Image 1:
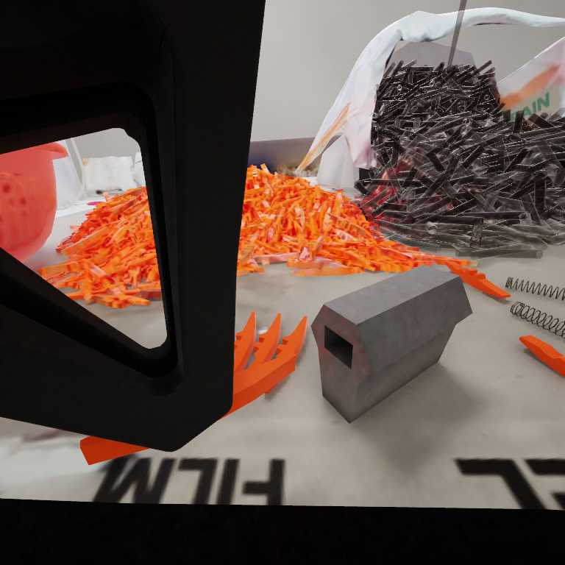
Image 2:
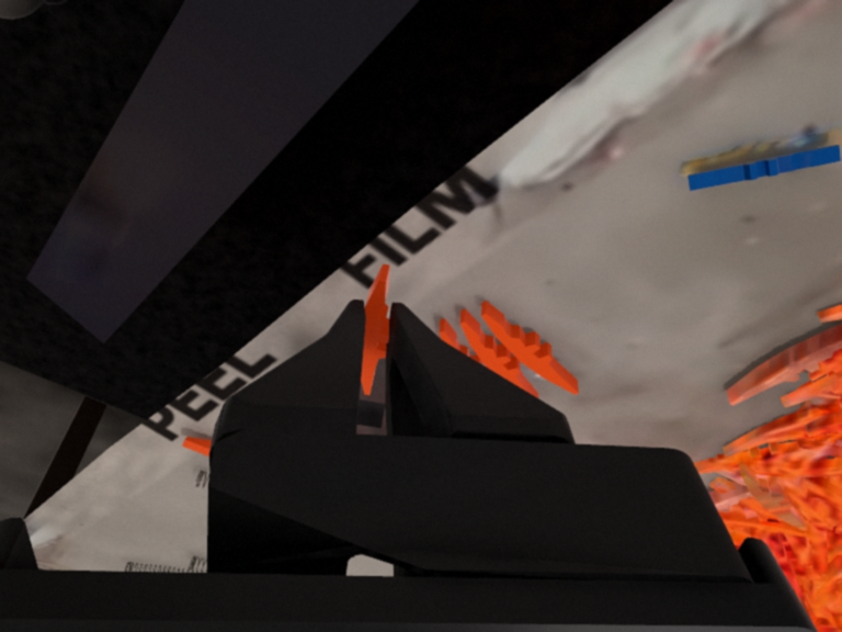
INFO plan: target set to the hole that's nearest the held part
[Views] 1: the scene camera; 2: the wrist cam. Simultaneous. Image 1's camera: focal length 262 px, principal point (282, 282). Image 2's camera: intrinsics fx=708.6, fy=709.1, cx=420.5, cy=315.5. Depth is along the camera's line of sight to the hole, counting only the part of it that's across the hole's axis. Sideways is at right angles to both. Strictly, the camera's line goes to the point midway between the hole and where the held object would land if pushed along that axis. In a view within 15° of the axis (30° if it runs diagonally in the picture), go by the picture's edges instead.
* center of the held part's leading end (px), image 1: (294, 361)
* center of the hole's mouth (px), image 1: (337, 346)
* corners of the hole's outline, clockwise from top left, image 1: (324, 325), (353, 345), (351, 369), (324, 347)
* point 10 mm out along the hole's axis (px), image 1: (311, 359)
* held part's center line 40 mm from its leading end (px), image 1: (132, 430)
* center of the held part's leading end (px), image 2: (368, 386)
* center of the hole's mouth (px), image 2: (362, 412)
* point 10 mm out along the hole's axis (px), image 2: (366, 392)
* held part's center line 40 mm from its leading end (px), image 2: (383, 295)
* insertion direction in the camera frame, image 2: [-0.15, 0.67, 0.73]
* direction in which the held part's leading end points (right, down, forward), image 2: [-0.15, 0.62, 0.77]
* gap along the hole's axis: 15.7 mm
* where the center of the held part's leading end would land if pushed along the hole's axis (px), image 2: (363, 418)
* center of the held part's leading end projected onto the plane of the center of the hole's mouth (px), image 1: (337, 340)
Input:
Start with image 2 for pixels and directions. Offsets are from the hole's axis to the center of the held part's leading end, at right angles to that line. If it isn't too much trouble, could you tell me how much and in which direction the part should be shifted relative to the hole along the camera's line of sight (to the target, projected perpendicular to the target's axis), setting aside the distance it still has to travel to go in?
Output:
2.0 mm away from the camera
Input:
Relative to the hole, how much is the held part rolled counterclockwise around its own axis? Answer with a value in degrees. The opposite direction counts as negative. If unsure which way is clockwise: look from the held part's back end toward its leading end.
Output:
-3
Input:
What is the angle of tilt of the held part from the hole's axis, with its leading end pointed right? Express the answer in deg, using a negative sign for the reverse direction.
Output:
0
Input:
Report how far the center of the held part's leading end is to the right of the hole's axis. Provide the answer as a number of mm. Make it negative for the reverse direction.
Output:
0.3
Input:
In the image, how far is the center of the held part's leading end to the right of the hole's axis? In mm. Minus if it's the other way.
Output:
0.3
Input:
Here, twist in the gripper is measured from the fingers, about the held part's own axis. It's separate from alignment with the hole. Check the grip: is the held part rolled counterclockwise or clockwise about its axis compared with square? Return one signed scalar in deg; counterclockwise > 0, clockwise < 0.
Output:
-10
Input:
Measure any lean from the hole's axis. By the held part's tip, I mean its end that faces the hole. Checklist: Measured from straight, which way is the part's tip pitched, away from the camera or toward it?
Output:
The tip is pitched 4° away from the camera.
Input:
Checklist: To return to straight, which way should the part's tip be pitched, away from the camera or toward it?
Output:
The tip should be pitched 4° toward the camera.
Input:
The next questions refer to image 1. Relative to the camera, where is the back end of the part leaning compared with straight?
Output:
Toward the camera
